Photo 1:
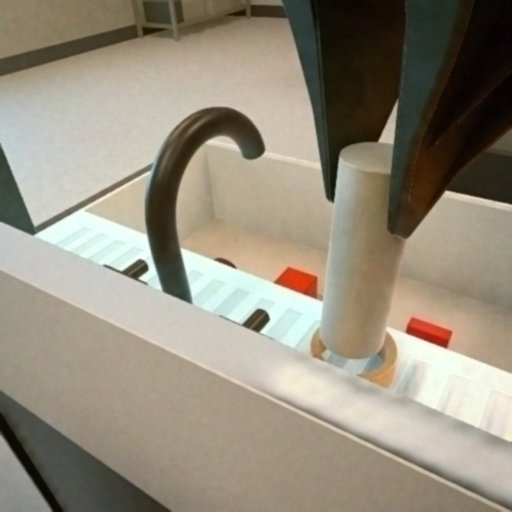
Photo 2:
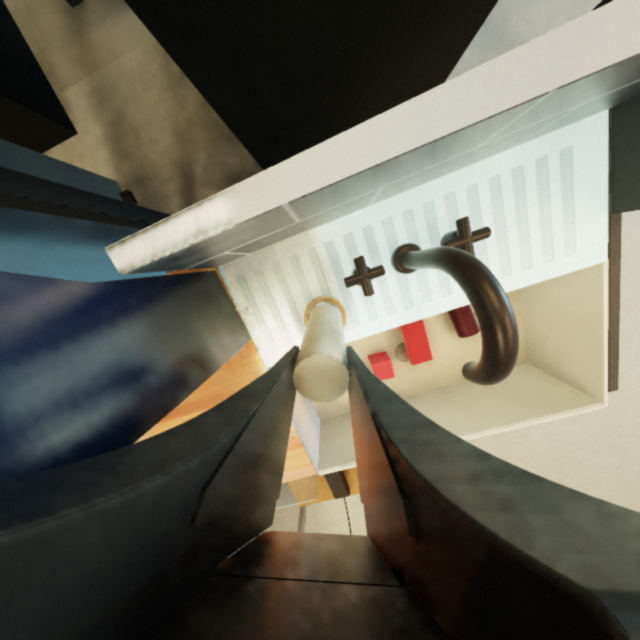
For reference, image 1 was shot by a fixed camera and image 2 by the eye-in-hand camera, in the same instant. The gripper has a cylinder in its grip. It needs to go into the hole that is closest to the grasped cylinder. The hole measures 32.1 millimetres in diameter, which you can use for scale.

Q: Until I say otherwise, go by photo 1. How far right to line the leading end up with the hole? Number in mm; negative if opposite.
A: 1.4
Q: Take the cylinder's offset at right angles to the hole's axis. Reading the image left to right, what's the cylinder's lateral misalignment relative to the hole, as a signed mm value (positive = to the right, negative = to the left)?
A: -1.4 mm
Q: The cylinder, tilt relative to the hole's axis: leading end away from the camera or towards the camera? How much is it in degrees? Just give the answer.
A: towards, 3°
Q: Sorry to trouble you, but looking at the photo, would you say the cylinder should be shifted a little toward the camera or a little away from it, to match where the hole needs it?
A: away
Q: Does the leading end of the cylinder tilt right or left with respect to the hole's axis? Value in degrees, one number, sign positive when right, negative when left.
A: -3
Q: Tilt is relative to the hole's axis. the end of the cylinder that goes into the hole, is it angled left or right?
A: left
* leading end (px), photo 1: (351, 336)
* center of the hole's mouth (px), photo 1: (353, 346)
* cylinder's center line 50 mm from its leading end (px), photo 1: (366, 246)
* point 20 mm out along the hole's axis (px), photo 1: (356, 315)
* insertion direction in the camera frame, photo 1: [0.06, 0.81, 0.59]
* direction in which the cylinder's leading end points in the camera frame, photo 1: [-0.01, 0.83, 0.56]
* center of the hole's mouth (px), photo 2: (325, 319)
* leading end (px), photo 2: (325, 319)
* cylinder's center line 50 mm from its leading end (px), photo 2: (323, 345)
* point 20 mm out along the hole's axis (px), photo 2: (324, 325)
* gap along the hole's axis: 7.4 mm
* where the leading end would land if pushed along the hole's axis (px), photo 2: (325, 317)
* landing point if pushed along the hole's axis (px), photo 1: (350, 347)
